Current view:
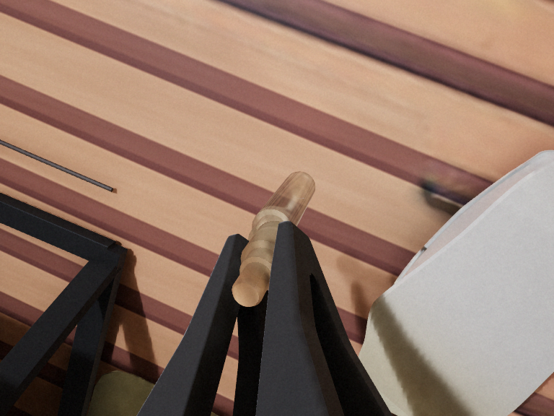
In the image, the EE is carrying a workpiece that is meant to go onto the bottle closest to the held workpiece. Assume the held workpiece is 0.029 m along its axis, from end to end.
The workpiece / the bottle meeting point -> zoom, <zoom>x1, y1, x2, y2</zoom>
<zoom>220, 190, 330, 300</zoom>
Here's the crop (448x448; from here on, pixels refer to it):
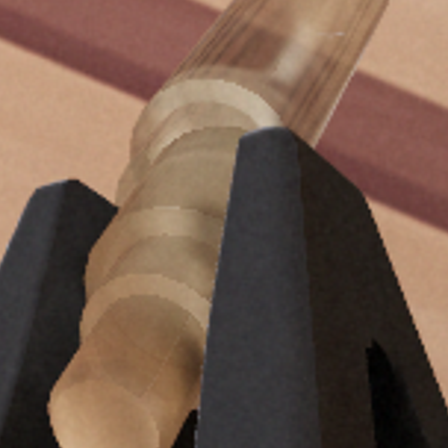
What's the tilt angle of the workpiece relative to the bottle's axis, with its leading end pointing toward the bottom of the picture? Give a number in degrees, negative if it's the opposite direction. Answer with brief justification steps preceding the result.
Leading end at [233, 212]
20 mm back along its center line: [149, 352]
If it were straight, that would be at [165, 325]
The difference has a component of 30.0 px toward the bottom of the picture
At about 14.28 px/mm, that's 30.0 / 14.28 = 2.1 mm
Its rear end leans asin(2.1 / 20) = 6° that way, so its leading end points toward the top of the picture
Answer: -6
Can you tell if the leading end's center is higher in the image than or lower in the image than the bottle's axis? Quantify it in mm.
1.6 mm higher
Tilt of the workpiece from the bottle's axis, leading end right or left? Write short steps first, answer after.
Leading end at [233, 212]
20 mm back along its center line: [149, 352]
If it were straight, that would be at [165, 325]
The difference has a component of 16.7 px left
At about 15.21 px/mm, that's 16.7 / 15.21 = 1.1 mm
Its rear end leans asin(1.1 / 20) = 3° that way, so its leading end points right
Answer: Right
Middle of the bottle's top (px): [181, 207]
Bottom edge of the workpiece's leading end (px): [235, 295]
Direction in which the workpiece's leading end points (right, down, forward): [0.27, -0.39, 0.88]
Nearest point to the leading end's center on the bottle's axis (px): [168, 227]
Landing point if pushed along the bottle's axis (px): [244, 193]
